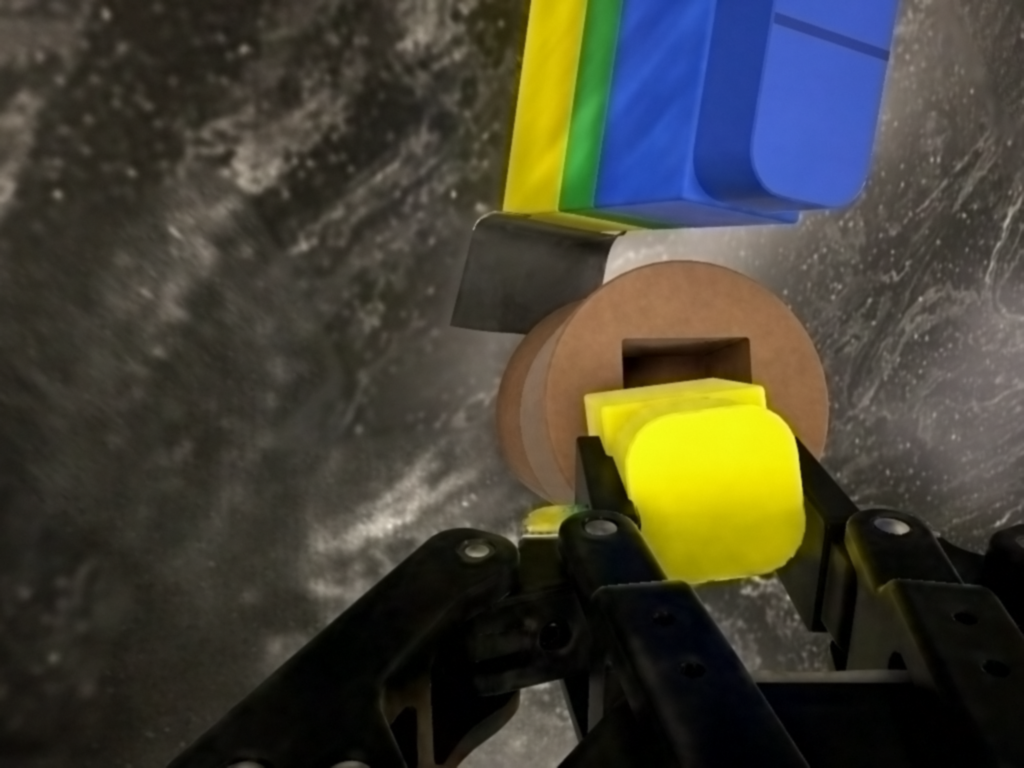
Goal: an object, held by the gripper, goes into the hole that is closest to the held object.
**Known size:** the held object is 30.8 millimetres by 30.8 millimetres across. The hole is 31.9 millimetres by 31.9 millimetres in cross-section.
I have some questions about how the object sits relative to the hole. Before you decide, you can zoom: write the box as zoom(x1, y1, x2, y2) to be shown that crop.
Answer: zoom(420, 270, 820, 670)
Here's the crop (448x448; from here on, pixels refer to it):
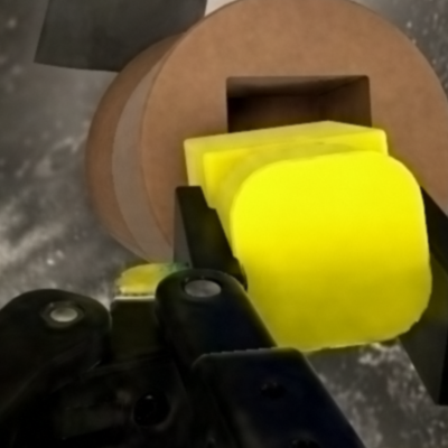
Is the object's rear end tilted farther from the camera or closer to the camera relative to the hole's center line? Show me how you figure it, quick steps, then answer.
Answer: Leading end at (266, 203)
50 mm back along its center line: (322, 245)
If it were straight, that would be at (356, 195)
The difference has a component of 40.8 px closer to the camera
At about 6.29 px/mm, that's 40.8 / 6.29 = 6.5 mm
Its rear end leans asin(6.5 / 50) = 7° that way, so its leading end points farther from the camera
Answer: Closer
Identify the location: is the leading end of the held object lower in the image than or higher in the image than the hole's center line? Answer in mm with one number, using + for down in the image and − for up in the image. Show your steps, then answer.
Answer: Leading end at (266, 203), hole at (301, 149)
Gap along the axis ≈ 5.1 mm
Pushed straight in, it lands at (259, 204)
Its miss has a component of 46.3 px down in the image
Scale that way ≈ 4.71 px/mm
Offset = 46.3 / 4.71 = 9.8 mm
Answer: 9.8
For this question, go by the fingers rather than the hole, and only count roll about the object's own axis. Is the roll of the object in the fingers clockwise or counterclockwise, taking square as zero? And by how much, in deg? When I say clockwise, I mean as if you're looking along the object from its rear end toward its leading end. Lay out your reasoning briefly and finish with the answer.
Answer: Across its leading end, its midline runs from (257, 129) to (275, 276)
Square in the fingers, that would run from (266, 129) to (265, 277)
So it's rolled about 7° counterclockwise
Answer: Counterclockwise, 7 deg
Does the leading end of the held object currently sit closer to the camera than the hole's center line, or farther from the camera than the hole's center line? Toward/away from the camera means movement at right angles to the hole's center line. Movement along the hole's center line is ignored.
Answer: Closer
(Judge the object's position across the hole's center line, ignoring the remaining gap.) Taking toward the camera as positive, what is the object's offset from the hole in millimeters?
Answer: 11.3 mm
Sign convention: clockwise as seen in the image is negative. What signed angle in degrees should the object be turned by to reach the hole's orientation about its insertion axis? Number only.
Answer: -6
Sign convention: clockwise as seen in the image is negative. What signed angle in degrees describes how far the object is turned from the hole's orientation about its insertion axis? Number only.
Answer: 6
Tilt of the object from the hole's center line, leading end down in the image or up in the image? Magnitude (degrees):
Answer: Up, 8 deg
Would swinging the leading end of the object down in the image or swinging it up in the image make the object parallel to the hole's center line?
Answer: Down
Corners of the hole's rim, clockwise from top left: (225, 76), (369, 75), (377, 222), (231, 226)
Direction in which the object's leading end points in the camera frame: [0.00, -0.05, 1.00]
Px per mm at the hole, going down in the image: 4.7
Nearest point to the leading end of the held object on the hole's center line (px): (309, 147)
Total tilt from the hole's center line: 11 deg
